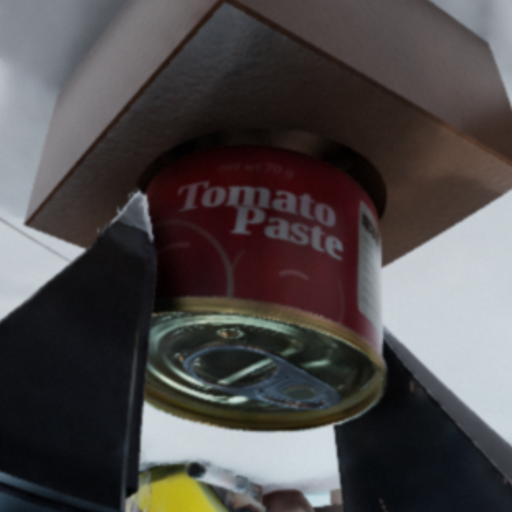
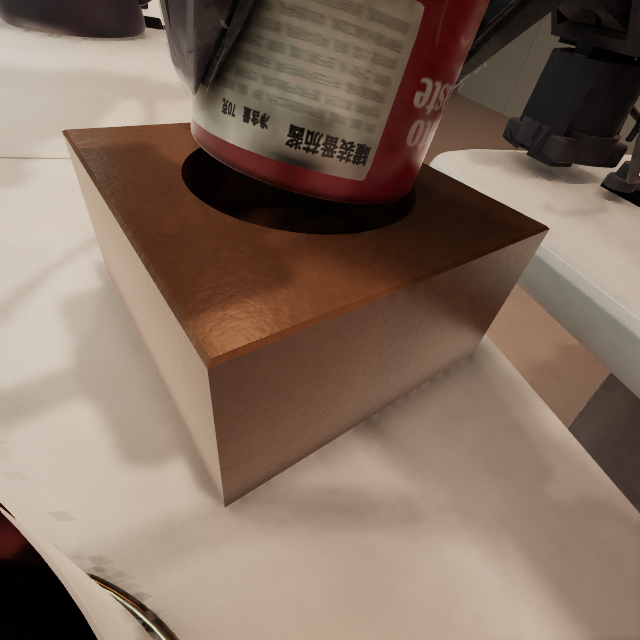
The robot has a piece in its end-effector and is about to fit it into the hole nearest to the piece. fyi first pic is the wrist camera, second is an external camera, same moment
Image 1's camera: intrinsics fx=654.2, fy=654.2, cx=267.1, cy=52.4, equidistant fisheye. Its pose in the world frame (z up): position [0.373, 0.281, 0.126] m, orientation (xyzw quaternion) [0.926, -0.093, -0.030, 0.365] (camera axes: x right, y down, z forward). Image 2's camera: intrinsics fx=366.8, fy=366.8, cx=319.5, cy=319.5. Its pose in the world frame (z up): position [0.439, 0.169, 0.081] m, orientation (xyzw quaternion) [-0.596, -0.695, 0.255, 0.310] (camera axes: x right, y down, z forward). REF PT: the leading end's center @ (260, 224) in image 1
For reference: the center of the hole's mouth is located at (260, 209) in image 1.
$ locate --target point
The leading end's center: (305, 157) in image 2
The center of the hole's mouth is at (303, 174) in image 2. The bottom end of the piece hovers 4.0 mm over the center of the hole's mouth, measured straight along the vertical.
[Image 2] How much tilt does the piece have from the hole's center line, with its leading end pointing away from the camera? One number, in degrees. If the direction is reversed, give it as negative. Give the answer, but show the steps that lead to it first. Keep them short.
If it were straight, the piece would be seen about 71° from end-on
It's seen about 75° from end-on
Its rear end leans 75 - 71 = 4° away from the camera, so its leading end points towards the camera
So: -4
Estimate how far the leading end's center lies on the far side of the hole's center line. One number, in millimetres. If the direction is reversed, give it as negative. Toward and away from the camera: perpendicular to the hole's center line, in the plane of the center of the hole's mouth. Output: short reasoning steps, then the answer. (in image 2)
Image 2: leading end at (305, 157), hole at (303, 174)
Image 1: leading end at (260, 224), hole at (260, 209)
Let g be the gap along the axis, d the offset away from image 2's camera, and s the offset to the right in image 2
s ≈ 0.2 mm
In image 2 it looks 3.8 mm out along the axis: 0.93 g + 0.37 d = 3.8
In image 1 it looks -0.2 mm across the axis (right is positive): -0.96 d - 0.29 s = -0.2
Solving: g = 4.0 mm, d = 0.1 mm
So: 0.1
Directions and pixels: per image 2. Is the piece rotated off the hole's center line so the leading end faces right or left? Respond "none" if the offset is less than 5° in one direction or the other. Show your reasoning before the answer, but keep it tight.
Leading end at (305, 157)
20 mm back along its center line: (328, 58)
If it were straight, that would be at (315, 56)
The difference has a component of 12.6 px right
At about 4.91 px/mm, that's 12.6 / 4.91 = 2.6 mm
Its rear end leans asin(2.6 / 20) = 7° that way, so its leading end points left
So: left
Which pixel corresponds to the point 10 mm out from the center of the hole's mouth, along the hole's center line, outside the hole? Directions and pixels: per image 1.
(261, 248)
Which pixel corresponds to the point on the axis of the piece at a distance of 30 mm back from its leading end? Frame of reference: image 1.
(244, 344)
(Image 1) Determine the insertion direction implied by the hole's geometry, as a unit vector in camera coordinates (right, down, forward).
[-0.01, -0.68, 0.73]
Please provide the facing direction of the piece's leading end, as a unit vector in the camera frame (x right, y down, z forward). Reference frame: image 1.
[0.09, -0.60, 0.79]
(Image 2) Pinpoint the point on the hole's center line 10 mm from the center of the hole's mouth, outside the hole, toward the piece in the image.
(307, 130)
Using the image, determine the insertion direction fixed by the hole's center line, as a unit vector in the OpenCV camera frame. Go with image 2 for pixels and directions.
[-0.13, 0.73, 0.68]
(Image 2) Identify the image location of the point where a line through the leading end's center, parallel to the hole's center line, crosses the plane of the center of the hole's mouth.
(304, 174)
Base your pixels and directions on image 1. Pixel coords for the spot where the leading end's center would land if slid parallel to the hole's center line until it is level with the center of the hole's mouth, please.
(260, 209)
